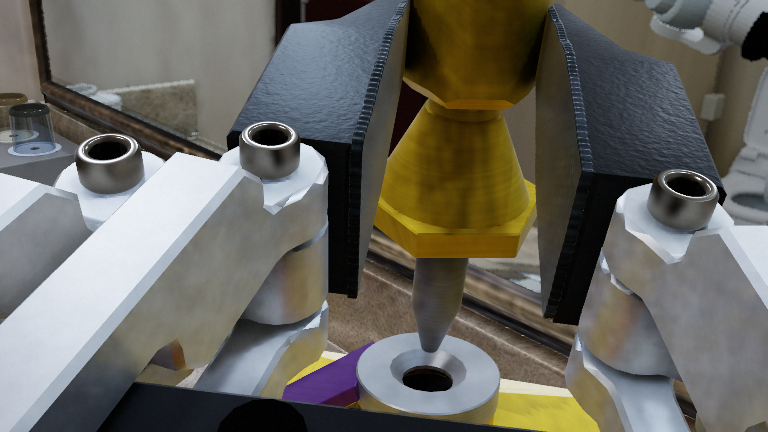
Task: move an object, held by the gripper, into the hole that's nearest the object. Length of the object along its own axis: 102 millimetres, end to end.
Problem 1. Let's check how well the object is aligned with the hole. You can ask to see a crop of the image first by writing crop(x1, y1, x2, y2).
crop(310, 202, 540, 432)
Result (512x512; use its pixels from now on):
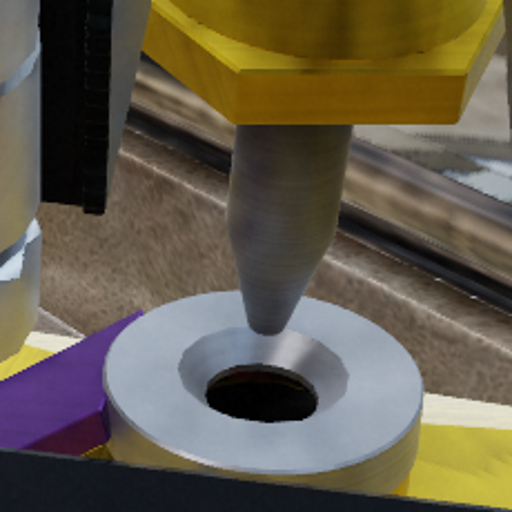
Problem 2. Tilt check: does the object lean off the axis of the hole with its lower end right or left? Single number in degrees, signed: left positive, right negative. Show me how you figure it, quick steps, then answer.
Lower end at (266, 322)
30 mm back along its center line: (304, 52)
If it were straight, that would be at (286, 24)
The difference has a component of 19.5 px right
At about 11.76 px/mm, that's 19.5 / 11.76 = 1.7 mm
Its top leans asin(1.7 / 30) = 3° that way, so its lower end points left
Answer: +3
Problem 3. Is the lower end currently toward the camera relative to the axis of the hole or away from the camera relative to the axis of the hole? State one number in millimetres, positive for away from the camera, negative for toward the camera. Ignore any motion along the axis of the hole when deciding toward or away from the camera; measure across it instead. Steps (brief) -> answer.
Lower end at (266, 322), hole at (263, 372)
Gap along the axis ≈ 4.4 mm
Pushed straight in, it lands at (263, 362)
Its miss has a component of 9.8 px away from the camera
Scale that way ≈ 5.95 px/mm
Offset = 9.8 / 5.95 = 1.6 mm
Answer: +1.6
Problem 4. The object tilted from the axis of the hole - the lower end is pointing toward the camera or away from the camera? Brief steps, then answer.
If it were straight, the object would be seen about 58° from end-on
It's seen about 49° from end-on
Its top leans 58 - 49 = 9° toward the camera, so its lower end points away from the camera
Answer: Away
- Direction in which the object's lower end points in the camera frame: [-0.07, 0.85, 0.52]
